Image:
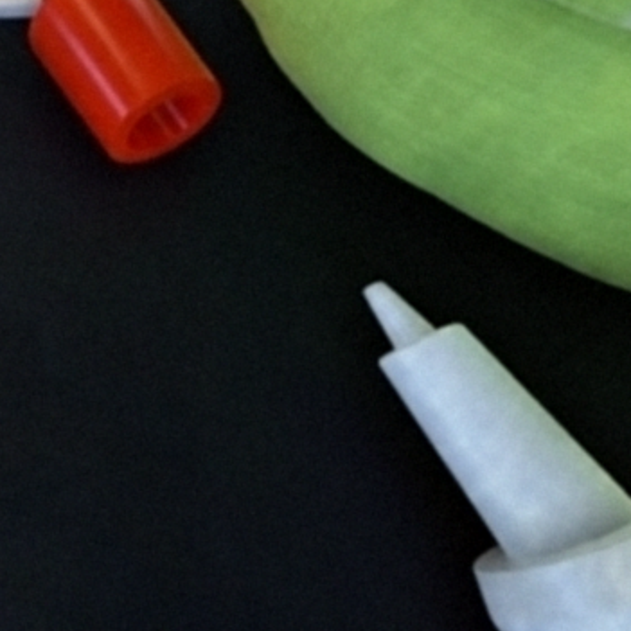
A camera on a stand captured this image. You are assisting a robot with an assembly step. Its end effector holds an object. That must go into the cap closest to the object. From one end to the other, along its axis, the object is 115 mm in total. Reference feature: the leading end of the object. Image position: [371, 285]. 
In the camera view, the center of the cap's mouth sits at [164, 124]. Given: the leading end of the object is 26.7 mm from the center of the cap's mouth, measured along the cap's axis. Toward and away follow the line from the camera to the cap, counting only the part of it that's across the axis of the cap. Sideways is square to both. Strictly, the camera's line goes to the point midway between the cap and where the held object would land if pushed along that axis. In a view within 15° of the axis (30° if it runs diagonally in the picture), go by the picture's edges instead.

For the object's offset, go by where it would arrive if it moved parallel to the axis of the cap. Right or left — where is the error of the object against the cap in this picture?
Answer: Right
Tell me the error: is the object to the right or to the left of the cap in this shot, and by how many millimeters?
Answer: To the right, 7.0 millimeters
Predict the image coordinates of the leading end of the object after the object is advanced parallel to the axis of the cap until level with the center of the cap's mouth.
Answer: [217, 99]
